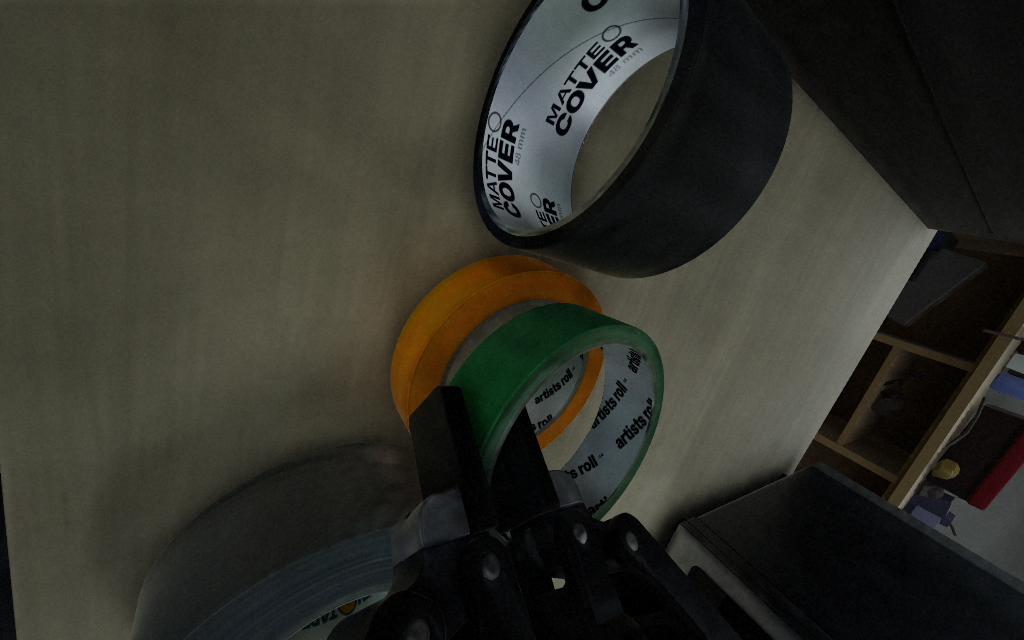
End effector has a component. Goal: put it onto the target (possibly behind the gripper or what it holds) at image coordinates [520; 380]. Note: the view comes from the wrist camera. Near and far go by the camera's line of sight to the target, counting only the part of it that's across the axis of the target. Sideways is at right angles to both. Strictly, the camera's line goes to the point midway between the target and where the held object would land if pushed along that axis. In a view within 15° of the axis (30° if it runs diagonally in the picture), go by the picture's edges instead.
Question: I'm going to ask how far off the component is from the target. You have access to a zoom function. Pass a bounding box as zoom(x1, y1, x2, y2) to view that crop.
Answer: zoom(260, 190, 690, 620)
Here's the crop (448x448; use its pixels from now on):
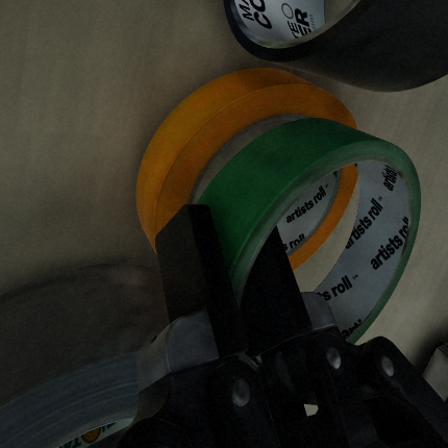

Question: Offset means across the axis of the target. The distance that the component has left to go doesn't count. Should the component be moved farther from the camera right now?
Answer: Yes

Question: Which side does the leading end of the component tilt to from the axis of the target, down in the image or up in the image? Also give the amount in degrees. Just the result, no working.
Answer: Down, 6.0°
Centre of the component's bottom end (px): (288, 233)
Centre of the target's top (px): (271, 198)
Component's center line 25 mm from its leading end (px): (336, 270)
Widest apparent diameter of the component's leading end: 250 px
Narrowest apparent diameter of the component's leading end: 158 px
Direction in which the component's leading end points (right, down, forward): [-0.58, -0.31, 0.75]

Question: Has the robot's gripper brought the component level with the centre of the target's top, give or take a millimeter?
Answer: No
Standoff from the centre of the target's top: 29 mm
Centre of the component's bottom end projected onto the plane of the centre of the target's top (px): (250, 195)
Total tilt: 6.0°
